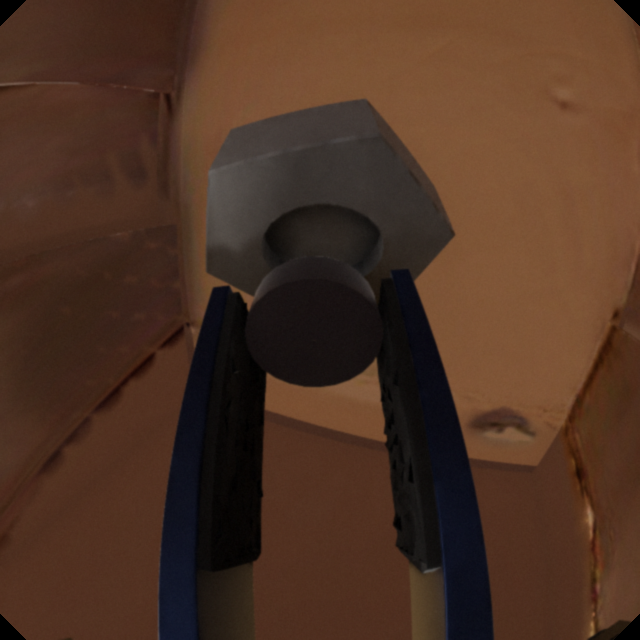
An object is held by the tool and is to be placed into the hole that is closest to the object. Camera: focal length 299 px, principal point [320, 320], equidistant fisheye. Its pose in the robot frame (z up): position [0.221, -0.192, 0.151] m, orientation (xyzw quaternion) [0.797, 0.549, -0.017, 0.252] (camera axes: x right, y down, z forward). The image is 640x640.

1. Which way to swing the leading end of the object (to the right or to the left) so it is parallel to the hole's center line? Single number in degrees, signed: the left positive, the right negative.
0
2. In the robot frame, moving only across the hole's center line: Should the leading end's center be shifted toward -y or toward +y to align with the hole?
+y
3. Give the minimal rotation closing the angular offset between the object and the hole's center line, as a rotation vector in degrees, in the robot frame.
[9, 21, -7]
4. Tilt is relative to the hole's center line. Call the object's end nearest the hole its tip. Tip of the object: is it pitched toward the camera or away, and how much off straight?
Away, 24°
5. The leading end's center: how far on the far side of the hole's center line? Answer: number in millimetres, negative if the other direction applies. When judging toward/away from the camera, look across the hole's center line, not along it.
-0.2
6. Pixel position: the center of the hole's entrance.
[322, 252]
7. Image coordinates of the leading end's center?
[314, 311]
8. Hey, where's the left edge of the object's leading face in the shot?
[254, 311]
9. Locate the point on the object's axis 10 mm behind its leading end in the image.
[313, 339]
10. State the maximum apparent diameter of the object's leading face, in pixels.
122
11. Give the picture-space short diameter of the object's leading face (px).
101
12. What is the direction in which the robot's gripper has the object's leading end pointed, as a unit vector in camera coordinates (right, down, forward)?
[0.00, -0.59, 0.81]
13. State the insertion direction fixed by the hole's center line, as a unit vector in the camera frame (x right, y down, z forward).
[0.00, -0.87, 0.50]
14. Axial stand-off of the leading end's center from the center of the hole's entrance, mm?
18.5 mm
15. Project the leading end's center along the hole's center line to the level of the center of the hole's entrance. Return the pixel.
[315, 251]
